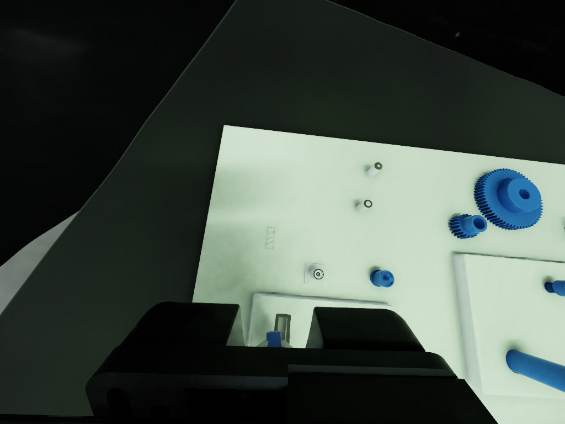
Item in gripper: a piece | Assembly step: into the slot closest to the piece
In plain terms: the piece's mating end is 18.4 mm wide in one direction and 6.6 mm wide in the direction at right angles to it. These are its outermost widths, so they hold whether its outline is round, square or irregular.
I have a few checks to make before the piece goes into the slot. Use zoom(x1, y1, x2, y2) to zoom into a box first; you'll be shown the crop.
zoom(220, 290, 320, 390)
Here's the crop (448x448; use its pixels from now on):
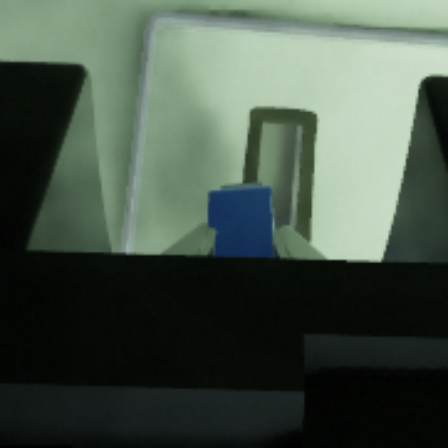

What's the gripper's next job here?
Swing the piece's back end 3° right, pivoting on its leading end. Roll it 9° clockwise, as seen from its back end. Shift the piece 6.3 mm right and 5.6 mm up in the image. Then push it straight in.
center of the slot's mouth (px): (278, 184)
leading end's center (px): (245, 247)
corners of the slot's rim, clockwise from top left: (262, 121), (303, 125), (295, 248), (251, 244)
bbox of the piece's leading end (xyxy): [221, 181, 269, 315]
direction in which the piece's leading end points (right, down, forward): [-0.02, 0.29, 0.96]
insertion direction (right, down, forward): [-0.07, 0.26, 0.96]
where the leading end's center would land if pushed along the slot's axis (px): (242, 220)
